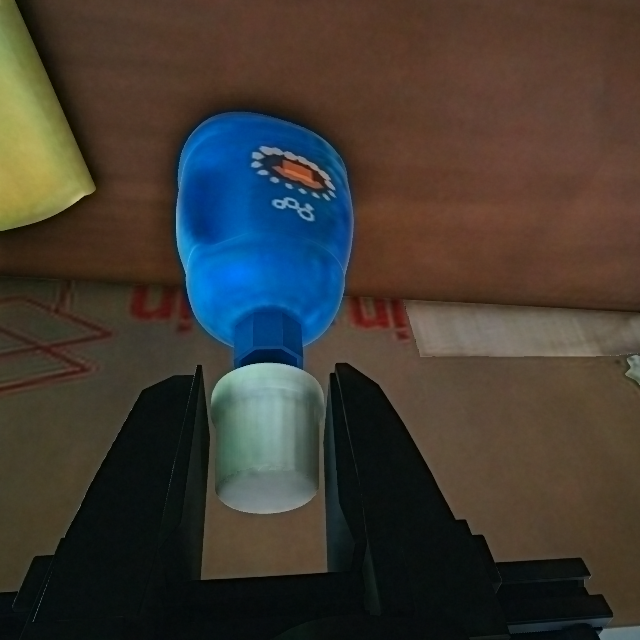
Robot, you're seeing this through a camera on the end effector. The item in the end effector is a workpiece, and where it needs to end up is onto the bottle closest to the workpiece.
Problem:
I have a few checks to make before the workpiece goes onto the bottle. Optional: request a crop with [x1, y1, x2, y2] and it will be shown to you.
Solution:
[100, 210, 440, 550]
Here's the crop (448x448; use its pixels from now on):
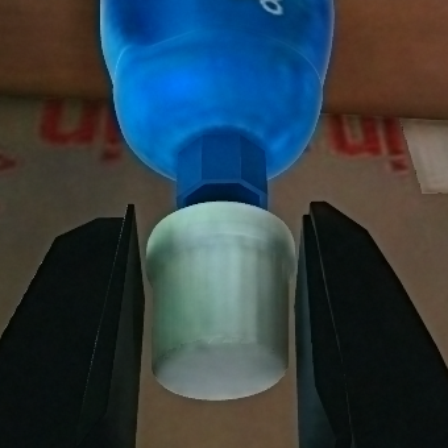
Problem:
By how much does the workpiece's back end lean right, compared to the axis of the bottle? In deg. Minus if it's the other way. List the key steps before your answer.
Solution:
Leading end at (221, 245)
20 mm back along its center line: (221, 350)
If it were straight, that would be at (222, 353)
The difference has a component of 0.7 px left
At about 6.47 px/mm, that's 0.7 / 6.47 = 0.1 mm
Its back end leans asin(0.1 / 20) = 0° that way
=> 0
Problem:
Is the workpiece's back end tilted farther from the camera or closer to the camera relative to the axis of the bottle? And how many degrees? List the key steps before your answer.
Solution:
If it were straight, the workpiece would be seen about 56° from end-on
It's seen about 54° from end-on
Its back end leans 56 - 54 = 2° closer to the camera, so its leading end points farther from the camera
=> closer, 2 degrees
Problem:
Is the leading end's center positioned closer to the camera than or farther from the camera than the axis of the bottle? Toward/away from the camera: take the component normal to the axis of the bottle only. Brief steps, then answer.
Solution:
Leading end at (221, 245), bottle at (223, 207)
Gap along the axis ≈ 17.8 mm
Pushed straight on, it lands at (221, 169)
Its miss has a component of 38.0 px closer to the camera
Scale that way ≈ 3.04 px/mm
Offset = 38.0 / 3.04 = 12.5 mm
=> closer
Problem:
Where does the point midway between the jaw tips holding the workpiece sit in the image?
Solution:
(221, 270)
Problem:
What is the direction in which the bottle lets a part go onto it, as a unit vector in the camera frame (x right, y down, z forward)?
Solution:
[-0.08, -0.73, 0.68]
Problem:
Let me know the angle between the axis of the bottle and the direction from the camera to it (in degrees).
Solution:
53 degrees
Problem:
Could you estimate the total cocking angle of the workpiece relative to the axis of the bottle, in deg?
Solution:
3 degrees
